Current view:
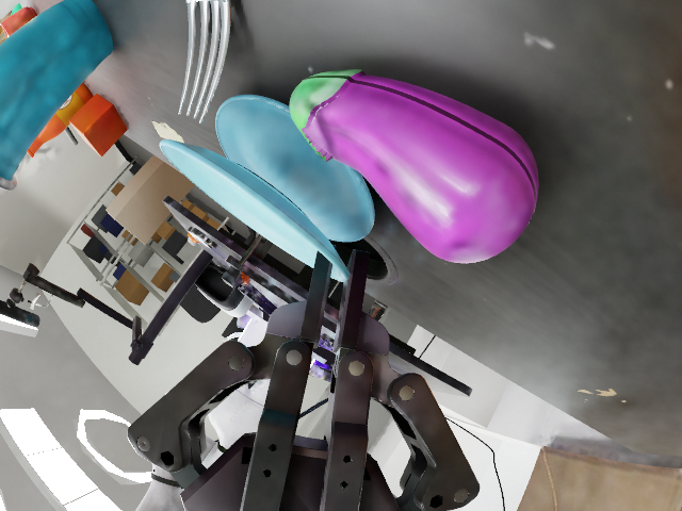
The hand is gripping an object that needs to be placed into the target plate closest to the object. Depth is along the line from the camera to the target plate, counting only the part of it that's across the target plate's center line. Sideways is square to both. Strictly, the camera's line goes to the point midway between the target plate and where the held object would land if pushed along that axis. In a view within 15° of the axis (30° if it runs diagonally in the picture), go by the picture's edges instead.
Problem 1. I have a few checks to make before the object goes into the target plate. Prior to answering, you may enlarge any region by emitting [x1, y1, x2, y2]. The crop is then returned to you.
[130, 0, 500, 370]
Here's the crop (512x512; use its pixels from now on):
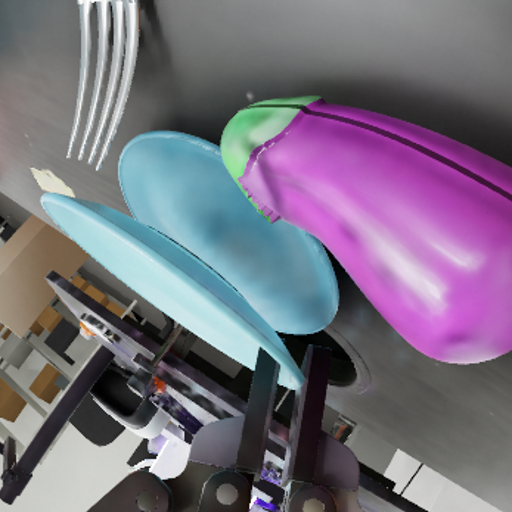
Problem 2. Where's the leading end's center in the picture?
(187, 271)
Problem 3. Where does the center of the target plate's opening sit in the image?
(215, 245)
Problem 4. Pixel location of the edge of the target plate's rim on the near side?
(266, 191)
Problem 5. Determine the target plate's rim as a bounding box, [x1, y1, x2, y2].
[122, 139, 327, 327]
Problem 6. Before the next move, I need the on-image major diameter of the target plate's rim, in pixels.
252 px
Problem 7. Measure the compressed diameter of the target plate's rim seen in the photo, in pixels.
116 px
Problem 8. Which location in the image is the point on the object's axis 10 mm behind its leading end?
(169, 297)
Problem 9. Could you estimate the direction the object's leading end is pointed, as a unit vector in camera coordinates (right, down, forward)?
[0.54, -0.82, 0.16]
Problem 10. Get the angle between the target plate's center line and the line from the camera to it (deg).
65°
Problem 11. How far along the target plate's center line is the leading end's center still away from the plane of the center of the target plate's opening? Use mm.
20 mm
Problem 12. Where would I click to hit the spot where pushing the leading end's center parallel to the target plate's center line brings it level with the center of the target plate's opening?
(225, 228)
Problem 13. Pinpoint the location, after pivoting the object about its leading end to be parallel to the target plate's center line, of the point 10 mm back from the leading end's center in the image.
(167, 295)
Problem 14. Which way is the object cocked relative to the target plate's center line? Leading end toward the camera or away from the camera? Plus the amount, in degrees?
toward, 9°
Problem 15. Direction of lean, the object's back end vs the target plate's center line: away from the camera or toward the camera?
away
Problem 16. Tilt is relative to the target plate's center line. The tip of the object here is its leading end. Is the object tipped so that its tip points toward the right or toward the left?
Its tip points toward the left.
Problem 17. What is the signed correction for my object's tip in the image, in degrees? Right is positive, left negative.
4°
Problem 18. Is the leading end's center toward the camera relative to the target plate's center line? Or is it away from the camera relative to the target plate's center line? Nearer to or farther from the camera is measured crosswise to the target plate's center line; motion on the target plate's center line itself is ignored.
toward
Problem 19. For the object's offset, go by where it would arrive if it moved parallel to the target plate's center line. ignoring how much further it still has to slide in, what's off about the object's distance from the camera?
it's too close
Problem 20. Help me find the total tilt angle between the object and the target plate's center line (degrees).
10°
